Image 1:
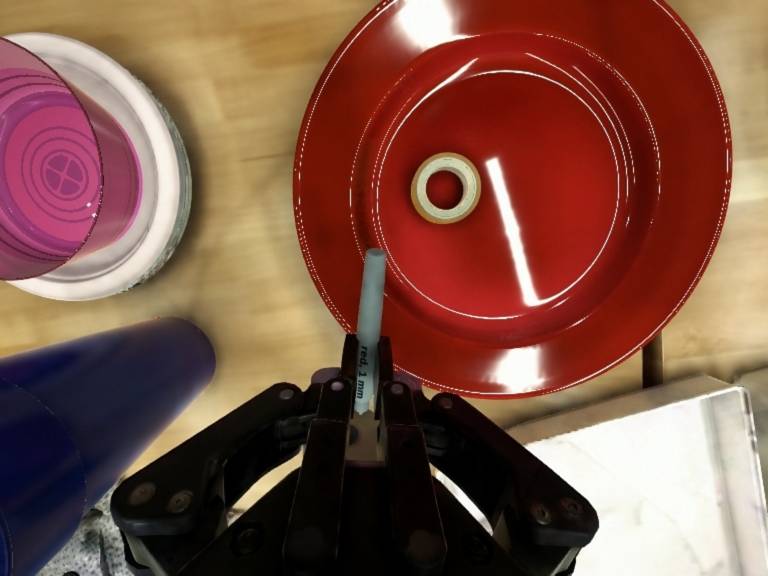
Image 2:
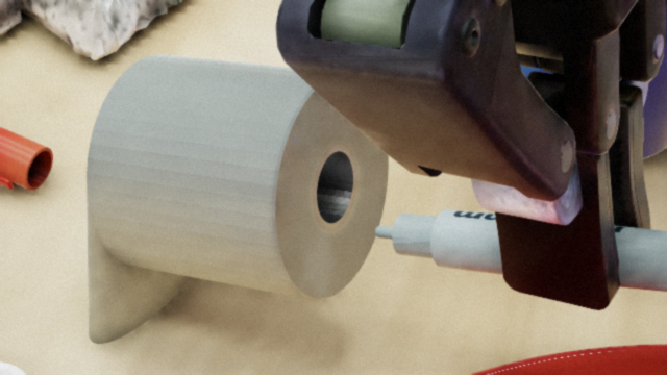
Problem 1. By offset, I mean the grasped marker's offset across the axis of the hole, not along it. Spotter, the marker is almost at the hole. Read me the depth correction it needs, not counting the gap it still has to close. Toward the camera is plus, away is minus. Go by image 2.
-3.7 mm
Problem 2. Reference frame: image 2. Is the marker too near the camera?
Yes
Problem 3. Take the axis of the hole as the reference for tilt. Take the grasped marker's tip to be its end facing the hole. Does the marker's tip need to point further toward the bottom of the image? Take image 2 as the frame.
No
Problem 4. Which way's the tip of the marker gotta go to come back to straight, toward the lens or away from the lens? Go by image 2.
Toward
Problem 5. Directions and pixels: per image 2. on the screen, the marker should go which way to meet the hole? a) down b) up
b
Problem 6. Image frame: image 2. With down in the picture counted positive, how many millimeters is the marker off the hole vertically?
8.0 mm
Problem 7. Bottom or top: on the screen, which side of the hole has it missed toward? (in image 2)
bottom
